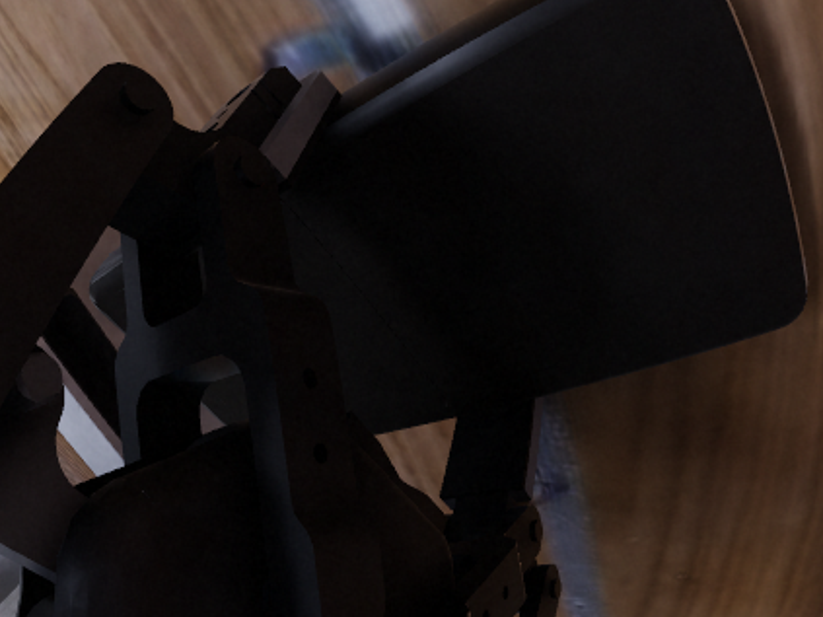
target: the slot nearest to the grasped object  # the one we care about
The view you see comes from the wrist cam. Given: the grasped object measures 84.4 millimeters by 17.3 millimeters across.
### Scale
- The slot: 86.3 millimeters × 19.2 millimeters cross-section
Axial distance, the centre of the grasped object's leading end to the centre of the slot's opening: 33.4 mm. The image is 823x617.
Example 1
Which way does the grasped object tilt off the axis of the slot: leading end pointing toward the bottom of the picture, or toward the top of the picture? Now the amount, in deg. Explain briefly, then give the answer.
Leading end at [183, 365]
50 mm back along its center line: [300, 319]
If it were straight, that would be at [310, 351]
The difference has a component of 32.4 px toward the top of the picture
At about 3.84 px/mm, that's 32.4 / 3.84 = 8.4 mm
Its back end leans asin(8.4 / 50) = 10° that way, so its leading end points toward the bottom of the picture
So: down, 10°
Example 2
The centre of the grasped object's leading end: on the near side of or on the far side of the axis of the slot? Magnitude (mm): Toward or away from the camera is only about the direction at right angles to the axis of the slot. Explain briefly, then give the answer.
Leading end at [183, 365], slot at [123, 401]
Gap along the axis ≈ 33.4 mm
Pushed straight in, it lands at [122, 372]
Its miss has a component of 1.4 px to the far side
Scale that way ≈ 2.25 px/mm
Offset = 1.4 / 2.25 = 0.6 mm
So: far side, 0.6 mm
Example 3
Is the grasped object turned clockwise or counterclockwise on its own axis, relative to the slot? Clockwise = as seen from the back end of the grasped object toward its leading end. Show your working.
Across its leading end, its midline runs from [96, 284] to [259, 436]
Matched to the slot, that would run from [106, 273] to [253, 448]
So it's rolled about 8° counterclockwise
So: counterclockwise
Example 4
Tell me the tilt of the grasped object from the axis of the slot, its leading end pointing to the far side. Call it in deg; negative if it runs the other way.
3
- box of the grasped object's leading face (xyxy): [84, 268, 266, 454]
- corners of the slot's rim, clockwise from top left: [33, 322], [71, 289], [198, 465], [171, 501]
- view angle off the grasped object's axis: 41°
